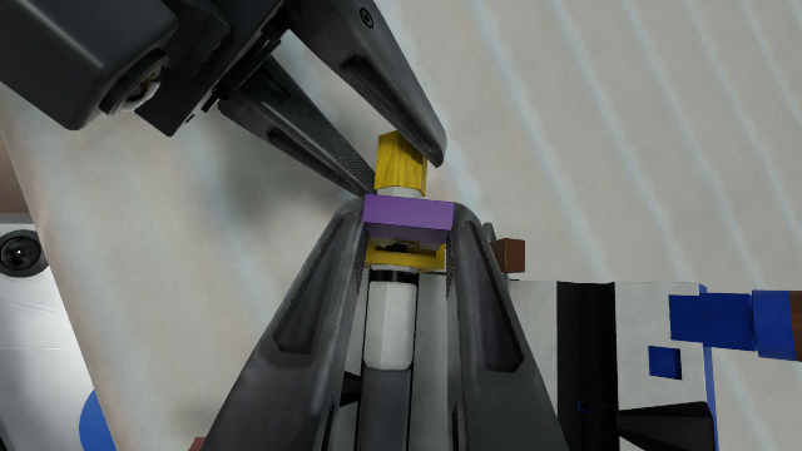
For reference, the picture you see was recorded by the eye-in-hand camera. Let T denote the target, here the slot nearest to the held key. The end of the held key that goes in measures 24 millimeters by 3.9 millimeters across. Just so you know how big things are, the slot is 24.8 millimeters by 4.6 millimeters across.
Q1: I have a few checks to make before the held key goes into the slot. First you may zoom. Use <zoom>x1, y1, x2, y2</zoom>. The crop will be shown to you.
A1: <zoom>300, 100, 510, 310</zoom>
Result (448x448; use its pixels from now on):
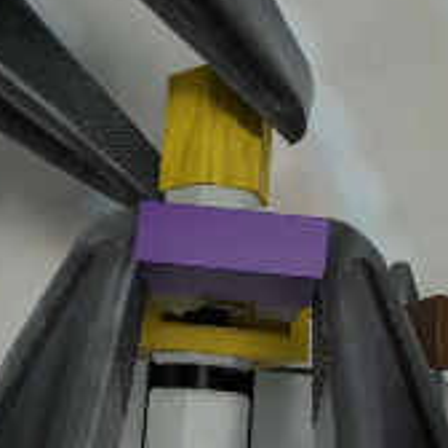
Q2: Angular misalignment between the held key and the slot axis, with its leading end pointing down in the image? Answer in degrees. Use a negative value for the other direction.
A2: +10
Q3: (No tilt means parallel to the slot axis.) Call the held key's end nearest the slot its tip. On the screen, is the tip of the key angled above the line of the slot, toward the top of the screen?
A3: No
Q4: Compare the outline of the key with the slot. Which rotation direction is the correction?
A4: Counterclockwise
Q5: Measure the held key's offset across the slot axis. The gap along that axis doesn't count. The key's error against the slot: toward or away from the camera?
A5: Toward
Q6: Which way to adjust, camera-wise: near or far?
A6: Far.
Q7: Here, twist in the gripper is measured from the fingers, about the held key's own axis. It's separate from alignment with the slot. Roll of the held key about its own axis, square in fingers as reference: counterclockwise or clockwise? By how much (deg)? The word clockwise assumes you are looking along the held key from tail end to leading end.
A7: 1° clockwise
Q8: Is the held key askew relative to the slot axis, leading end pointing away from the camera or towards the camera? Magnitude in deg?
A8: 15° away
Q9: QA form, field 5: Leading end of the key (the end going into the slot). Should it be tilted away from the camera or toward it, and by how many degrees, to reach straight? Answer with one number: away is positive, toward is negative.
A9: -15°
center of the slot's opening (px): (228,313)
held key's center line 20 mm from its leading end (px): (229,280)
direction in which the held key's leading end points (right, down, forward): [0.00, 0.24, 0.97]
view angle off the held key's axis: 11°
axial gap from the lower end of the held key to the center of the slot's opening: 6.0 mm
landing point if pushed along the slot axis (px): (217,311)
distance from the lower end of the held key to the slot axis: 2.0 mm
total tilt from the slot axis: 18°
